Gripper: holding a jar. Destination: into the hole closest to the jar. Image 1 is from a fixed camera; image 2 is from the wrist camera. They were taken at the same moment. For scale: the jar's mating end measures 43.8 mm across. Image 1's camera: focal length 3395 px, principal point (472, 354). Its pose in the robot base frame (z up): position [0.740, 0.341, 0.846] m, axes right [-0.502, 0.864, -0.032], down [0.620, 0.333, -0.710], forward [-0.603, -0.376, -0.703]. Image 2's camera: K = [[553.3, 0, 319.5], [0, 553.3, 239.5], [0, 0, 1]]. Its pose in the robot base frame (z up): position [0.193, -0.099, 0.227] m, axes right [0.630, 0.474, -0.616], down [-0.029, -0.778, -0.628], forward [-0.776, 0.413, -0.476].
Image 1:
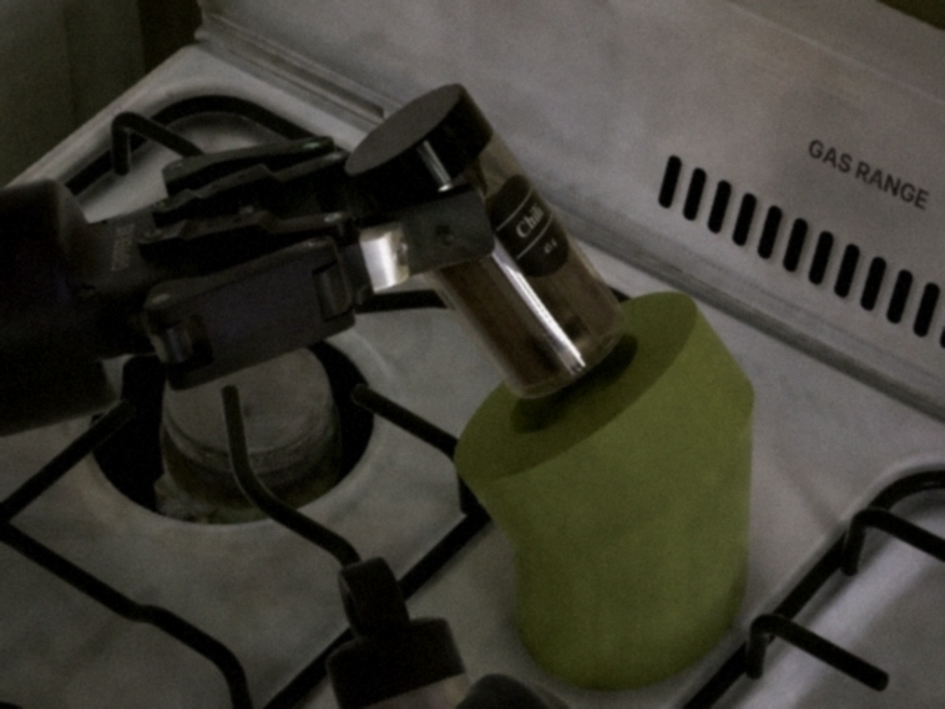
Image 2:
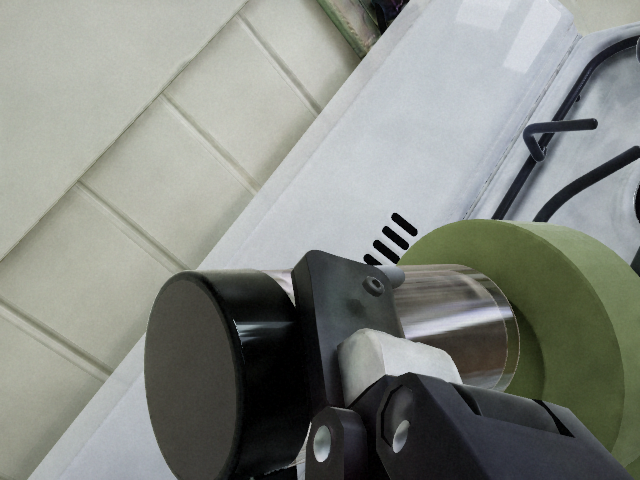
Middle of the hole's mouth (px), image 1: (572, 383)
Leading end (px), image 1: (571, 356)
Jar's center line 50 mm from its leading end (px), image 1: (480, 232)
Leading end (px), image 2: (458, 334)
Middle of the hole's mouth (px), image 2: (473, 360)
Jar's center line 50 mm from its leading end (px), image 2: (337, 354)
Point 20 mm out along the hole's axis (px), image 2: (433, 369)
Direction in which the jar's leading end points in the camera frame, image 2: [0.77, 0.01, 0.64]
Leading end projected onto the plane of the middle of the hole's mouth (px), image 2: (479, 331)
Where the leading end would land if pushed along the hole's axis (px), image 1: (590, 382)
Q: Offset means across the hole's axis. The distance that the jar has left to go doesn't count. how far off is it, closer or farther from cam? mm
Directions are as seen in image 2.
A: closer, 4.8 mm
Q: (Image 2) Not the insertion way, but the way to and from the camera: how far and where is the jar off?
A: 4.8 mm too close to the camera
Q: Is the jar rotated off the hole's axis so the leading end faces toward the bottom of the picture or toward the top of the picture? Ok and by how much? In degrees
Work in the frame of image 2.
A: Up, 0.2 deg
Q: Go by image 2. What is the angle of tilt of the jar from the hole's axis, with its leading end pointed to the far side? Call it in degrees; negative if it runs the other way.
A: 0.4
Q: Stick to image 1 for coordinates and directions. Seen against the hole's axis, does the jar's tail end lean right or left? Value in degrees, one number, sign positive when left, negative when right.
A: 0.4
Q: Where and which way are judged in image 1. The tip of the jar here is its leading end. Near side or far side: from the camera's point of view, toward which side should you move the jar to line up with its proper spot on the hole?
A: Far side
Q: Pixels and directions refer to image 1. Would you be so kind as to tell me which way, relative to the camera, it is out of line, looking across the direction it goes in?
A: Toward the camera
